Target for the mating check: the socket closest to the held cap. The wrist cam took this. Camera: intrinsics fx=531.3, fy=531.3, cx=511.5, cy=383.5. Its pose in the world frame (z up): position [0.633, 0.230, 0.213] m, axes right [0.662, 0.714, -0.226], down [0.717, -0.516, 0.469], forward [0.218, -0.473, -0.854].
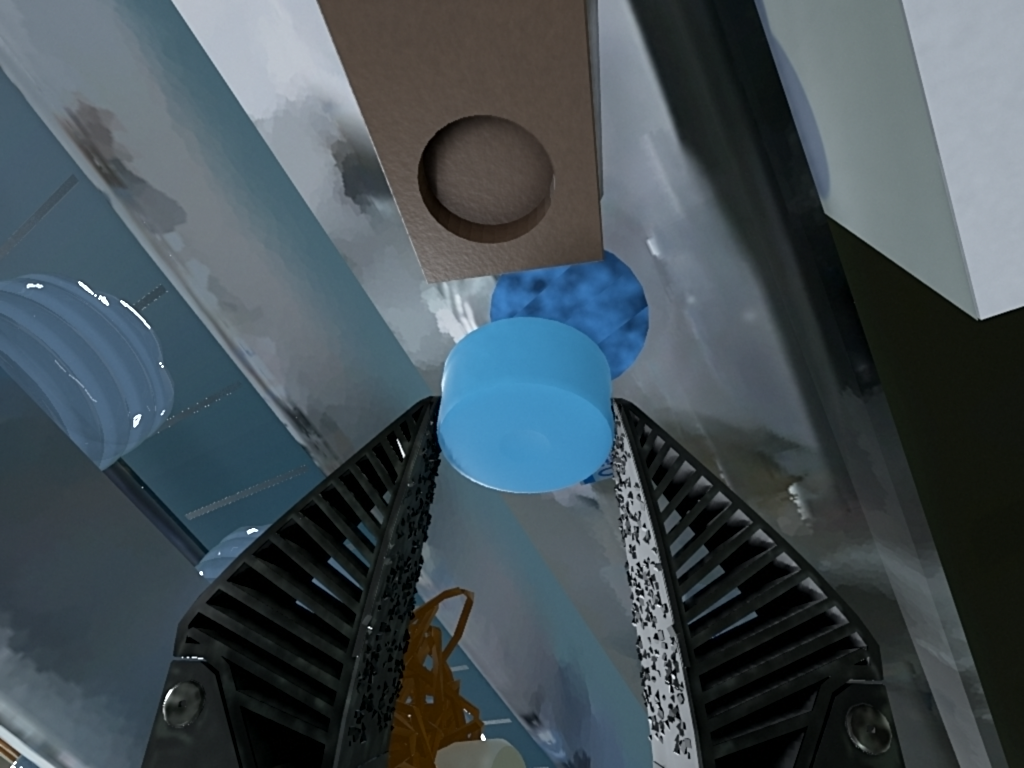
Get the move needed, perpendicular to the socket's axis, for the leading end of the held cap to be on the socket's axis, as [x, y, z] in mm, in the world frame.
[-12.8, -3.2, 5.0]
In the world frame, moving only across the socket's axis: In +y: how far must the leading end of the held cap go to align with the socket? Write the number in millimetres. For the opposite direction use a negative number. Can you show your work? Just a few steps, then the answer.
Move right ≈ -12.4 mm, along [0.72, 0.66, -0.22]
Move away from the camera ≈ -6.7 mm, along [0.58, -0.74, -0.33]
y: -12.4 × 0.66 + -6.7 × -0.74 = -3.2 mm
So: -3.2
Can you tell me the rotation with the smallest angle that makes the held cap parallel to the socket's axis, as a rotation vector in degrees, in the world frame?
[3, 4, -1]
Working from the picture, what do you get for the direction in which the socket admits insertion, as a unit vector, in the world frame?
[-0.38, 0.11, -0.92]
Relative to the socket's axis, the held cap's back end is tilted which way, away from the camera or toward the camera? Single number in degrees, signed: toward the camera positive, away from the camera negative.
+5
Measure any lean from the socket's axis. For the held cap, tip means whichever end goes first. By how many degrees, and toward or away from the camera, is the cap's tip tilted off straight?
5 degrees, away from the camera.
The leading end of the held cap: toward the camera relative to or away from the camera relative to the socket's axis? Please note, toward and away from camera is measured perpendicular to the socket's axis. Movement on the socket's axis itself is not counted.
Away
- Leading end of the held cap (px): (526, 383)
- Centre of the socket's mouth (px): (486, 185)
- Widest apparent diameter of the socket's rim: 138 px
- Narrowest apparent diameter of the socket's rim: 126 px
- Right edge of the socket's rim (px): (554, 191)
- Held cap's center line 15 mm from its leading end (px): (525, 441)
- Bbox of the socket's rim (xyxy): [417, 114, 555, 243]
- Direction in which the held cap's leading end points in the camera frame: [0.04, -0.70, 0.71]
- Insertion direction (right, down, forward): [0.03, -0.76, 0.65]
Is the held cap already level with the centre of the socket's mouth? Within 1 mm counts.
No
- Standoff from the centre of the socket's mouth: 62.6 mm
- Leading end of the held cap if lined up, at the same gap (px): (465, 356)
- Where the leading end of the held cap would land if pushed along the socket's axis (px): (529, 211)
